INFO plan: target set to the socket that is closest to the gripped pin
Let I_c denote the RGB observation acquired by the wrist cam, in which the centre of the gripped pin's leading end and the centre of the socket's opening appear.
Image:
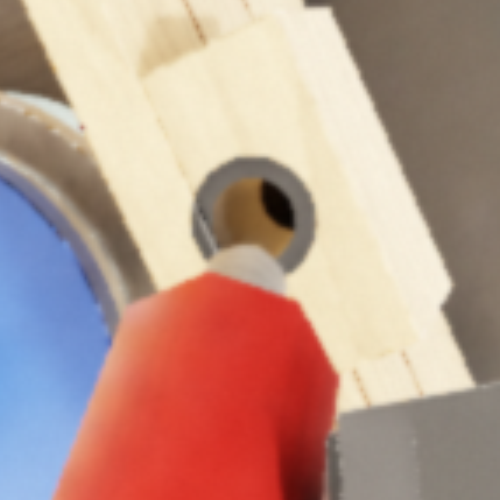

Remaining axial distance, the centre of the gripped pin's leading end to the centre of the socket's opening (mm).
Can't tell exactly from nearly end-on: probably 9 to 25 mm. A side view would help.
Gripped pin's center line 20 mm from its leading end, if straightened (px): [179, 313]
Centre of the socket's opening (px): [253, 220]
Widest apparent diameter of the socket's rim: 86 px
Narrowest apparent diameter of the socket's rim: 81 px
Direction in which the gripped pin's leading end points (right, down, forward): [0.13, -0.49, 0.86]
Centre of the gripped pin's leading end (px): [249, 261]
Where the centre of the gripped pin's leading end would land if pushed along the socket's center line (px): [304, 222]
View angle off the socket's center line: 15°
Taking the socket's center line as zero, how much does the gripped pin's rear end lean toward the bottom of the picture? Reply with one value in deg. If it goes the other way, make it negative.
15
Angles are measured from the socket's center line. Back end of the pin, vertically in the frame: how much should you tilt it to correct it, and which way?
15°, up
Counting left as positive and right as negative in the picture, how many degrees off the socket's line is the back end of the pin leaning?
-6°
